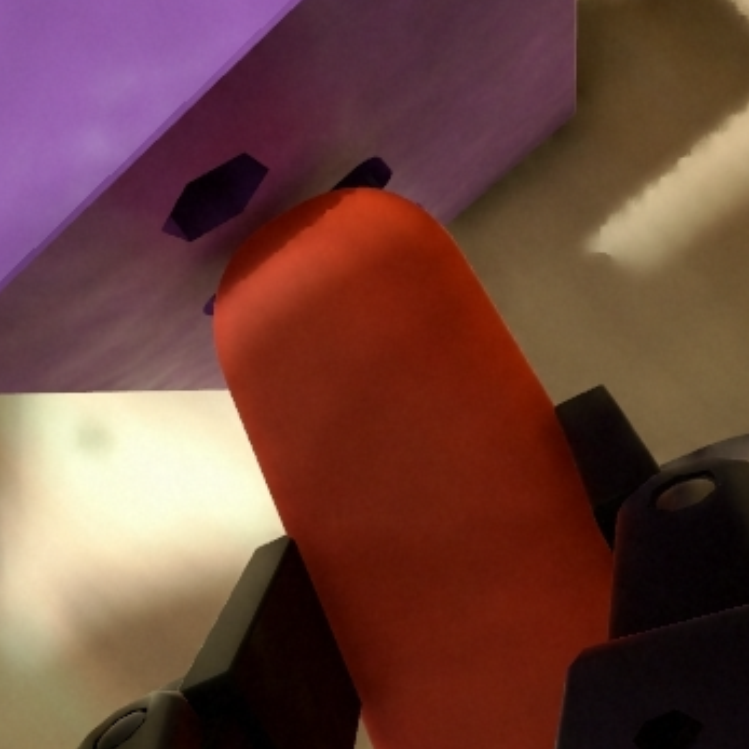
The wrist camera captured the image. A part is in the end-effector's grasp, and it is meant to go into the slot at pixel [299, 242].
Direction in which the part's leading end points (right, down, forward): [-0.44, -0.88, 0.18]
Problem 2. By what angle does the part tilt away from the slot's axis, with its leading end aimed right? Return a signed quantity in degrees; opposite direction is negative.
+11
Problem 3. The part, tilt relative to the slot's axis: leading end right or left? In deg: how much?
Right, 11°
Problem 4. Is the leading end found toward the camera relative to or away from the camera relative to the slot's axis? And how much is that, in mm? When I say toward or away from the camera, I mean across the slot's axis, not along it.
Toward, 14.2 mm
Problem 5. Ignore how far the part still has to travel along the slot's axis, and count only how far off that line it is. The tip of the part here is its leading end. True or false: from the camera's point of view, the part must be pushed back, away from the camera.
True
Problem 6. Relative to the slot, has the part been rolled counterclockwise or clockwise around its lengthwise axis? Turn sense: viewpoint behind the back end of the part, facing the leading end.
Clockwise
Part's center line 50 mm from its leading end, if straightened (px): (511, 488)
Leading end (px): (297, 221)
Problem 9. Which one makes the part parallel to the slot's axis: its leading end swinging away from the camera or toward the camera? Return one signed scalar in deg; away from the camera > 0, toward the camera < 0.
-4
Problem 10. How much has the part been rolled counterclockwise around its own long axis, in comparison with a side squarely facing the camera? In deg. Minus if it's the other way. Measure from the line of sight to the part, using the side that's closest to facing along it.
+8
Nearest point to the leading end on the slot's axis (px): (307, 252)
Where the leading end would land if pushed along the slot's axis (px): (287, 209)
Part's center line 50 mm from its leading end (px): (450, 527)
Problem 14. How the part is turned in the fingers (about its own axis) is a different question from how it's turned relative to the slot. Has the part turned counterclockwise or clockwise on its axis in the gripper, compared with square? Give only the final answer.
Clockwise
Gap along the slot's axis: 2.3 mm
